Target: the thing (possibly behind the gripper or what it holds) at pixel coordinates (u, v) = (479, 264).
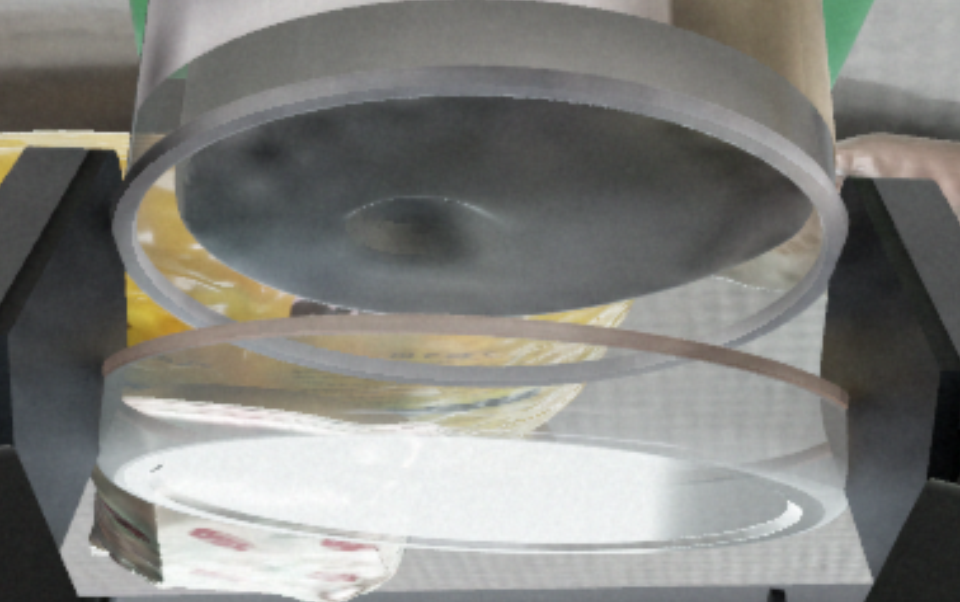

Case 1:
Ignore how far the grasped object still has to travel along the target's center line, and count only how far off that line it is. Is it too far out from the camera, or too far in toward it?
Too far out from the camera, 10.3 mm.

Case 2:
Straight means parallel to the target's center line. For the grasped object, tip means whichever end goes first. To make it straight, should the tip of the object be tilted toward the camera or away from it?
The tip should be tilted 8.0° away from the camera.

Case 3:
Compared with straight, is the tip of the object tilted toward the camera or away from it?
The tip is tilted 8.0° toward the camera.

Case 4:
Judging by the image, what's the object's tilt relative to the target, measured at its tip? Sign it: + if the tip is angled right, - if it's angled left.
2.2°

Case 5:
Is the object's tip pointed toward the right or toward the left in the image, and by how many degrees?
Toward the right, 2.2°
